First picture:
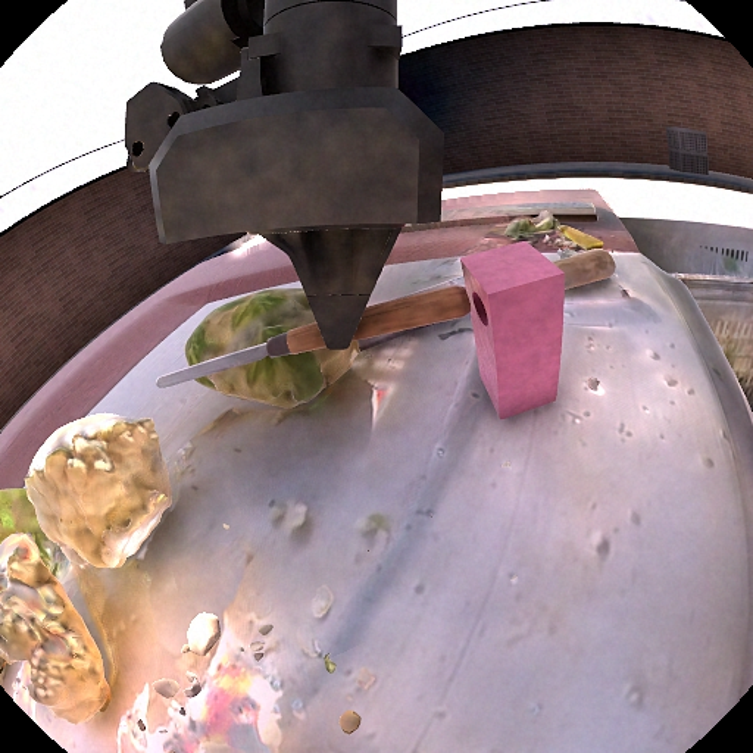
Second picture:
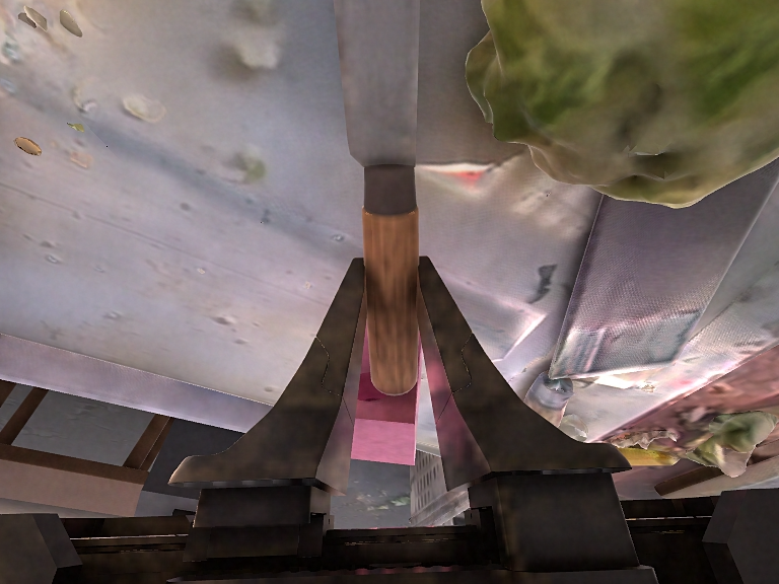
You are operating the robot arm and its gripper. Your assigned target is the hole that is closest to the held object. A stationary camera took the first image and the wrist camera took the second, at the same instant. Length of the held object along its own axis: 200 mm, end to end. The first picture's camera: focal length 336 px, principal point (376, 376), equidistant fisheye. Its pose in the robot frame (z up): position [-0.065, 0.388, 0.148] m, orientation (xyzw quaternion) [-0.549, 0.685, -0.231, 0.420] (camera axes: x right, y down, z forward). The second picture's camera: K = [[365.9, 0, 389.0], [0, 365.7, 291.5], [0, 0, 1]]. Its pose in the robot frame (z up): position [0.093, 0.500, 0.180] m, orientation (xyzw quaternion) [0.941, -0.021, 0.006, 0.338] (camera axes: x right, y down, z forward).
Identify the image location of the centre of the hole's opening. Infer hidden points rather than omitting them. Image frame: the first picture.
(479, 308)

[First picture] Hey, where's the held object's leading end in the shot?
(467, 299)

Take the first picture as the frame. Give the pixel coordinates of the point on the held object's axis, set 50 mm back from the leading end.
(374, 320)

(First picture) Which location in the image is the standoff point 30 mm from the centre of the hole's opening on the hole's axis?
(422, 326)

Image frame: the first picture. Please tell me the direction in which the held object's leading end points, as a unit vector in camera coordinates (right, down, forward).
[0.97, -0.23, -0.11]

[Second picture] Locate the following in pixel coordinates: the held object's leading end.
(394, 384)

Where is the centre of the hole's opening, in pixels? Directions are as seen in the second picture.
(370, 386)

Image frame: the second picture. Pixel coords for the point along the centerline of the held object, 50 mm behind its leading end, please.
(392, 312)

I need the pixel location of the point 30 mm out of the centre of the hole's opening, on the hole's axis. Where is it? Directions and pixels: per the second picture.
(364, 343)

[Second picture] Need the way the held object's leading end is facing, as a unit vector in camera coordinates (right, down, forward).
[0.02, 0.72, 0.70]

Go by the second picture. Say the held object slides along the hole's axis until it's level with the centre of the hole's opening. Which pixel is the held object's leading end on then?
(394, 387)

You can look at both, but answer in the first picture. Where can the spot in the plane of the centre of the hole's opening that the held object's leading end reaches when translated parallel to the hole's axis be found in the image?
(472, 297)

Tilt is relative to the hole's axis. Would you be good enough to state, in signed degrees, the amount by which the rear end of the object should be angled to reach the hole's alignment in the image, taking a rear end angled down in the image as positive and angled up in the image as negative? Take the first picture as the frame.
+4°

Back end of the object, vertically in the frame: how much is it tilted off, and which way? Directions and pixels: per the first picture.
4°, up

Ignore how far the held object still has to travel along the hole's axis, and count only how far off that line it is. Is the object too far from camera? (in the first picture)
Yes

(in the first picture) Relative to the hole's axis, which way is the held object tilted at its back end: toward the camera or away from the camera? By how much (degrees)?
toward, 1°

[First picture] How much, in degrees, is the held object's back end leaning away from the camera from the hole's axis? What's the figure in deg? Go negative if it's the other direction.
-1
